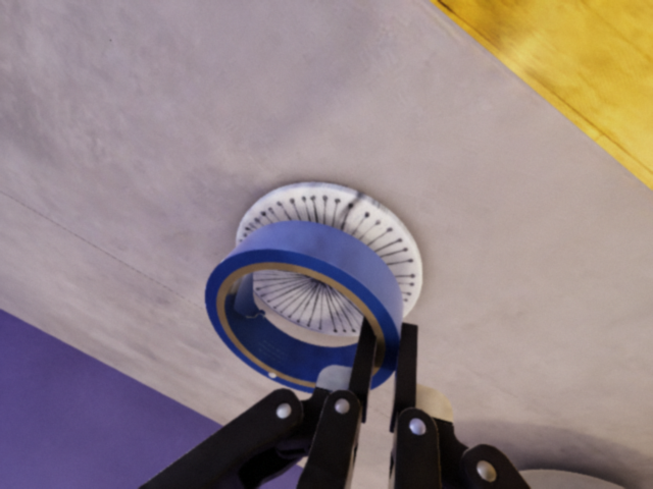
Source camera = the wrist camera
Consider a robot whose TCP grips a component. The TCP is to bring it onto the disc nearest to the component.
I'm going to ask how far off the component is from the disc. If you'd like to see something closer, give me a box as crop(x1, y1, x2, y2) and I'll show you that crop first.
crop(60, 89, 460, 489)
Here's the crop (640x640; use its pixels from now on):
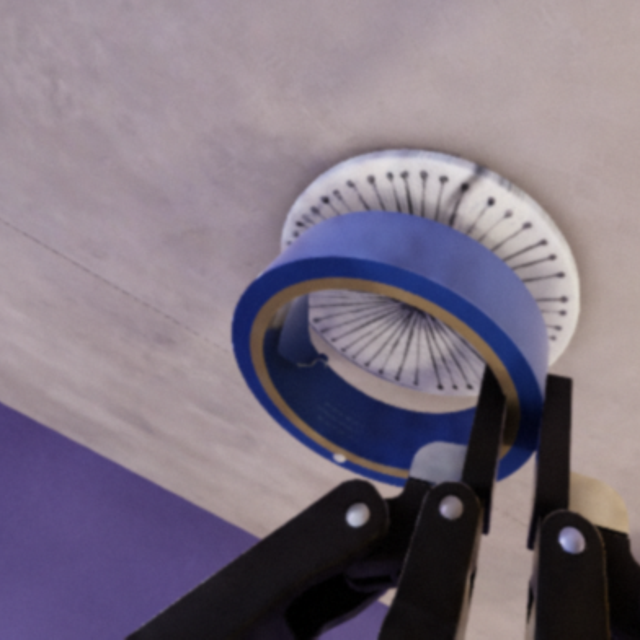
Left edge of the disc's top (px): [278, 242]
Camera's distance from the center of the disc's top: 15.6 cm
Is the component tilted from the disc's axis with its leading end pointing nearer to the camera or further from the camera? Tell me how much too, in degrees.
Further, 2.7°
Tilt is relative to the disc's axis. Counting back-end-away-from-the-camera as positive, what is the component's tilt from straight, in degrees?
-2.7 degrees
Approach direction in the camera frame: [0.25, -0.57, 0.78]
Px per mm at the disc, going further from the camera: 2.1
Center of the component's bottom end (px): [402, 337]
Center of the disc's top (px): [419, 299]
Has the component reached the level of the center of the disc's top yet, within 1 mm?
No
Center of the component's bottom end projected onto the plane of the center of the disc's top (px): [411, 314]
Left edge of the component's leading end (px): [274, 281]
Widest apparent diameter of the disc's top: 310 px
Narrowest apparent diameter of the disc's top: 225 px
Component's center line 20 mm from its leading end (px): [381, 382]
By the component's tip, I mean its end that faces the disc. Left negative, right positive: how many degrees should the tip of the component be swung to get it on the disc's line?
-2.0°
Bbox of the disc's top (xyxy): [280, 157, 579, 397]
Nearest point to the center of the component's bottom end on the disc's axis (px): [410, 321]
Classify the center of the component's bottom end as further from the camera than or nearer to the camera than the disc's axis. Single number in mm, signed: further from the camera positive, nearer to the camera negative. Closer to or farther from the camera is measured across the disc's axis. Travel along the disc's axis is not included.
+8.4
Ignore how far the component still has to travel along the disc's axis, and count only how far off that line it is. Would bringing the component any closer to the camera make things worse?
No
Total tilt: 3.4°
